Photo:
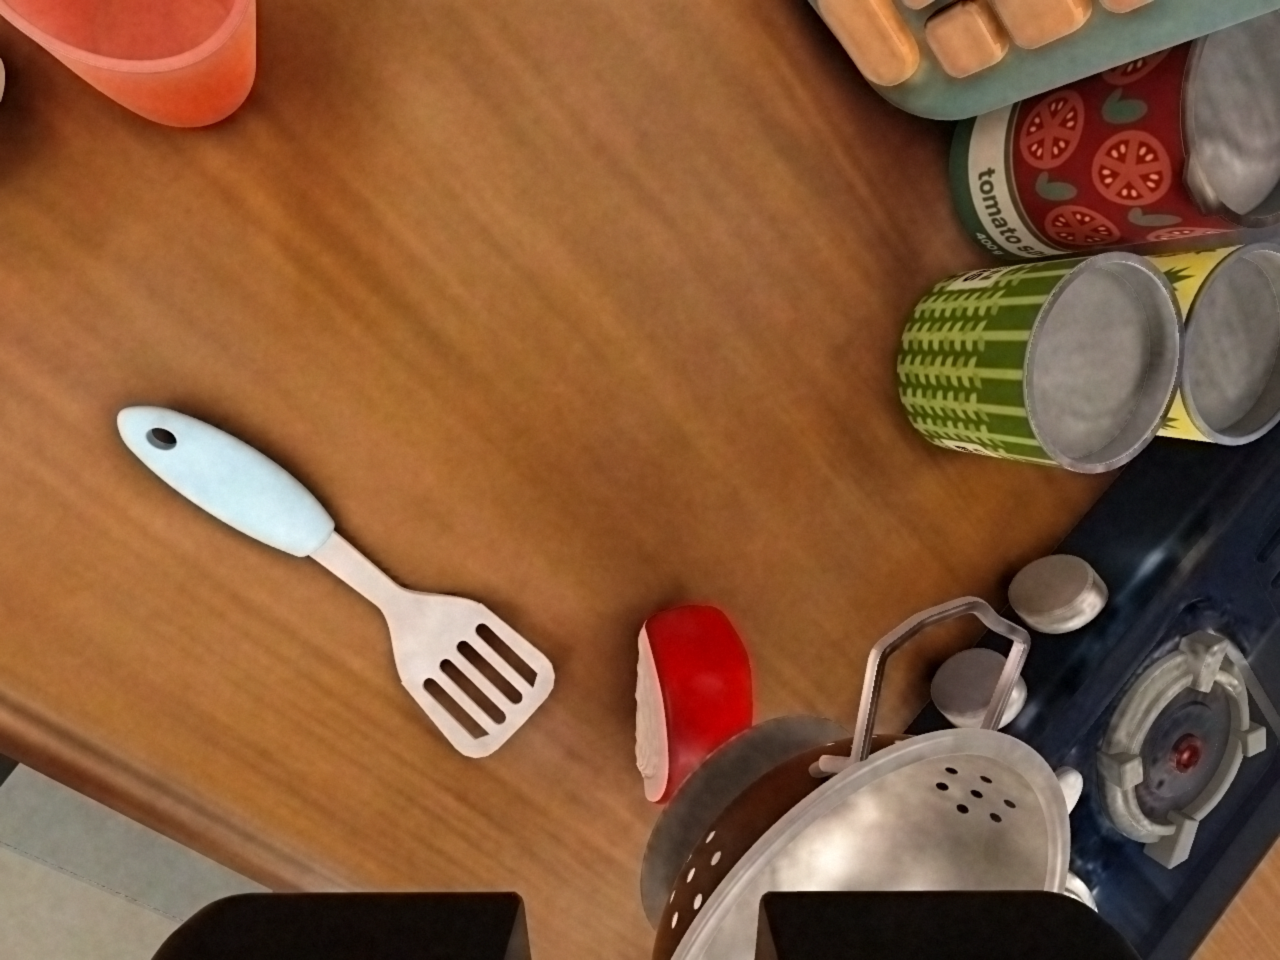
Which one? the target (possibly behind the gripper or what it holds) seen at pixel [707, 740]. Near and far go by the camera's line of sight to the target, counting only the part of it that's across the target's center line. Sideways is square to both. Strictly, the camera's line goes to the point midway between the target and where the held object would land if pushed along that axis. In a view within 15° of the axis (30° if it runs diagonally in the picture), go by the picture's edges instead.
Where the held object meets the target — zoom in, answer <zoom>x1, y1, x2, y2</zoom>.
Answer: <zoom>520, 500, 980, 960</zoom>
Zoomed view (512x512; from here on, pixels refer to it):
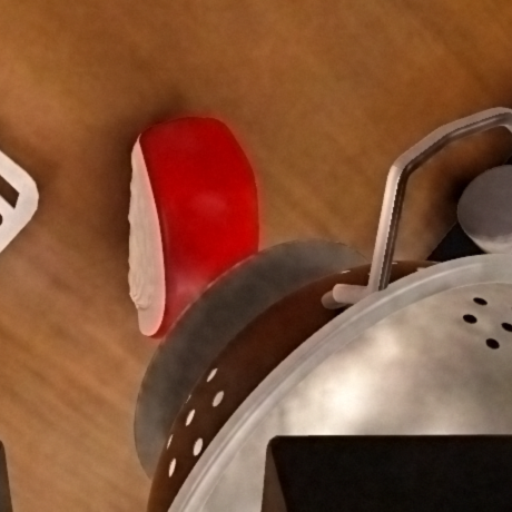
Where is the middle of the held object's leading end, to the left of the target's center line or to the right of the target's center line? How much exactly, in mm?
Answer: Left, 5 mm
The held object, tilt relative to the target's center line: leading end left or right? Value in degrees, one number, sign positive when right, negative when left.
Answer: -1
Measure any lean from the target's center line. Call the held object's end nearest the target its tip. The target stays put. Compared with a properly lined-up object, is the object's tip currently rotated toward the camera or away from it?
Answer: The tip is rotated 7° toward the camera.
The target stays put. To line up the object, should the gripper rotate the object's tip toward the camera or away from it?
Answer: Rotate the tip 7° away from the camera.
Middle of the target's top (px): (208, 267)
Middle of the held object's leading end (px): (267, 372)
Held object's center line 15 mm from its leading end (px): (314, 426)
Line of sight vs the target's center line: 39°
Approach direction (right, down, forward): [-0.35, -0.18, 0.92]
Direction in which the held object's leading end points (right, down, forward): [-0.43, -0.26, 0.86]
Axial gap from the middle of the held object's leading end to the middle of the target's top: 39 mm
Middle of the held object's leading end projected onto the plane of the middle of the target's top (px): (187, 274)
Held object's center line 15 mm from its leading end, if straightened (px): (308, 422)
